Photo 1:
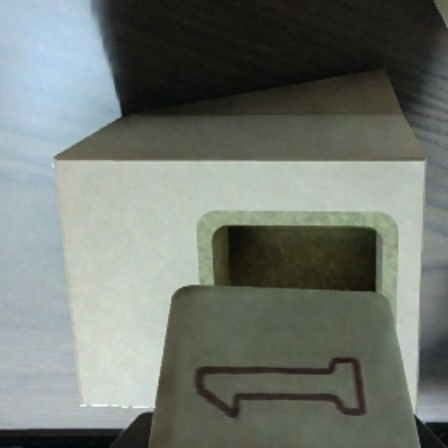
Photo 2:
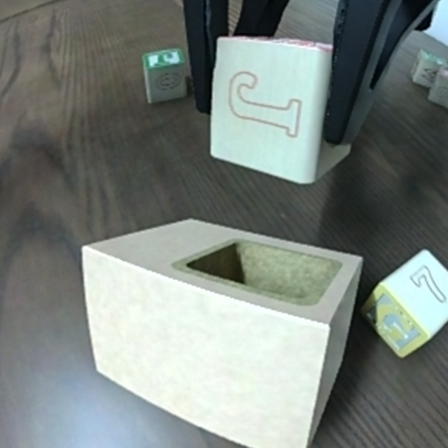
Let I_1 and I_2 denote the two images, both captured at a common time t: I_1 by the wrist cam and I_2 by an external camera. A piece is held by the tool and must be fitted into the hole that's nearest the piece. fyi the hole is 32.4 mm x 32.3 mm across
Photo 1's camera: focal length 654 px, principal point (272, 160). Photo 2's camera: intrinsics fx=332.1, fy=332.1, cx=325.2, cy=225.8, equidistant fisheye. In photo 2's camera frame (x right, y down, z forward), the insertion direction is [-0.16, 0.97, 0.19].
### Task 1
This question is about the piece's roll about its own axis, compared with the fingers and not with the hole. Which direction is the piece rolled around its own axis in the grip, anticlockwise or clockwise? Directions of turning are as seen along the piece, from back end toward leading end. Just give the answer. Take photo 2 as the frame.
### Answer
Clockwise
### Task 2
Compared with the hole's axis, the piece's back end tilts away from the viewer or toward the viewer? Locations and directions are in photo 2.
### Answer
Toward
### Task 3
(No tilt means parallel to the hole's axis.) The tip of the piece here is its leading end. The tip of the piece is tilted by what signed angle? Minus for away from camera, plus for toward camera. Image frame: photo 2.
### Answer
-21°
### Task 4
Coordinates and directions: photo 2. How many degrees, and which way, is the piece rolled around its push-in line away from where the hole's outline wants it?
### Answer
6° clockwise.
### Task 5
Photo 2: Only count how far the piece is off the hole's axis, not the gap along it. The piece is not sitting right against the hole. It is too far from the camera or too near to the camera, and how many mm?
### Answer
Too far from the camera, by 6.7 mm.
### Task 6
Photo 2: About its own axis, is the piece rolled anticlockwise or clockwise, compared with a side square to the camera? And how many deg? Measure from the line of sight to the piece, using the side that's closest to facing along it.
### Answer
Clockwise, 27 deg
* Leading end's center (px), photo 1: (275, 358)
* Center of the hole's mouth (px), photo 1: (297, 304)
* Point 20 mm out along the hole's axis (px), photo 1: (290, 361)
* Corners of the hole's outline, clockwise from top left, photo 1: (210, 224), (383, 226), (380, 381), (218, 376)
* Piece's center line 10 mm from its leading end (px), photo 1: (276, 420)
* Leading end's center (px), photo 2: (283, 152)
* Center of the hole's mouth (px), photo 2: (264, 264)
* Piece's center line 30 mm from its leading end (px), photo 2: (297, 42)
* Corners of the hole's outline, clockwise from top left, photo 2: (180, 265), (239, 240), (334, 262), (304, 301)
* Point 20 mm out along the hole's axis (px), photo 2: (273, 190)
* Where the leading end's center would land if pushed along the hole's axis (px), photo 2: (269, 257)
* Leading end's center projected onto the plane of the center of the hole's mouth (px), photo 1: (289, 272)
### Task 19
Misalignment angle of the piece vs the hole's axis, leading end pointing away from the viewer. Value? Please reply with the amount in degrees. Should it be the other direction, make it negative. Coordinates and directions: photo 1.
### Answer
-20
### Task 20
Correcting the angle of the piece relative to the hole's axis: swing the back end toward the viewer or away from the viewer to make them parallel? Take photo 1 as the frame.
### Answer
Toward
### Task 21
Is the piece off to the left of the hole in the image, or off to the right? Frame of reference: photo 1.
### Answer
It's off to the left.
